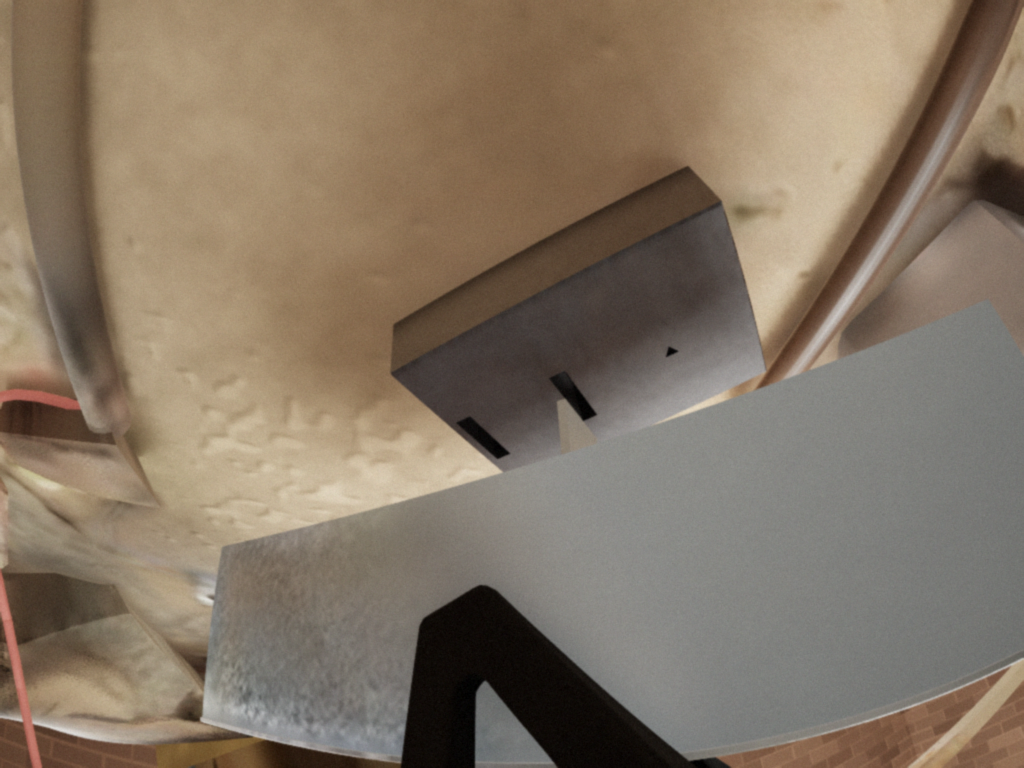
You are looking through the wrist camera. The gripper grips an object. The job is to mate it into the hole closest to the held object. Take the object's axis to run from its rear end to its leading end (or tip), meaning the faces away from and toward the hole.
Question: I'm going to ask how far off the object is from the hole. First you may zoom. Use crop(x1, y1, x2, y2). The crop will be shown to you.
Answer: crop(370, 200, 830, 660)
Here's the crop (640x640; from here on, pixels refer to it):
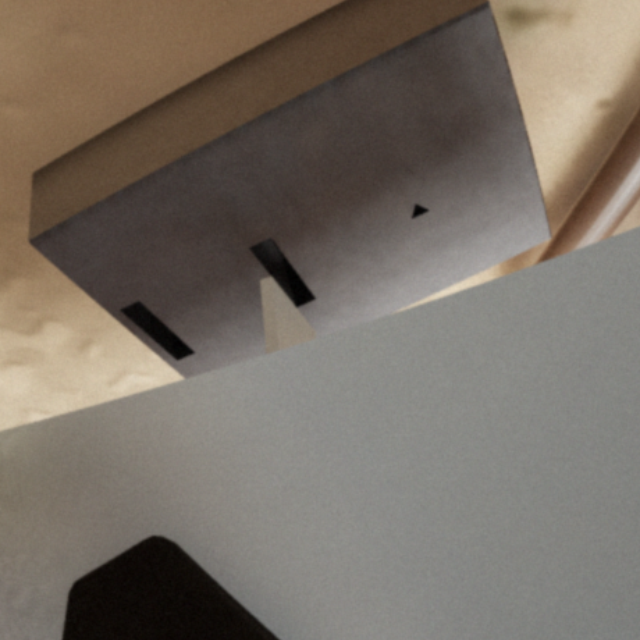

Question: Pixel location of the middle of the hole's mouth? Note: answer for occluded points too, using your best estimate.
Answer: (284,274)

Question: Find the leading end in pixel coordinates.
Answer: (289,306)

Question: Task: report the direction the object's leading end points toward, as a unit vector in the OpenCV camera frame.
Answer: [-0.03, -0.78, 0.62]

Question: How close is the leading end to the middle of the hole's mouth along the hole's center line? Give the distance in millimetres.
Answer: 16.3 mm

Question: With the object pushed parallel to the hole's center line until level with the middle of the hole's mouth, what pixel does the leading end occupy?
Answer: (274,252)

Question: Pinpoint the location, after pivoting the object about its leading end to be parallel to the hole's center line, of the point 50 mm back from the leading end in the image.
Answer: (343,520)

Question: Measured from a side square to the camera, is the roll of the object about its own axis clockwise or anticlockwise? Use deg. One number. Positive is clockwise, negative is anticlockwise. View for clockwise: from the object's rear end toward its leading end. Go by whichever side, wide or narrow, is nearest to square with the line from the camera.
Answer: -19

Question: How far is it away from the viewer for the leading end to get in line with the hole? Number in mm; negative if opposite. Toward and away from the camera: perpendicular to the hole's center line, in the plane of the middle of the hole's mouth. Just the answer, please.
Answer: 8.7

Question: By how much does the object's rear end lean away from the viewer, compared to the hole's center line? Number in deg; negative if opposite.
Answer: 3
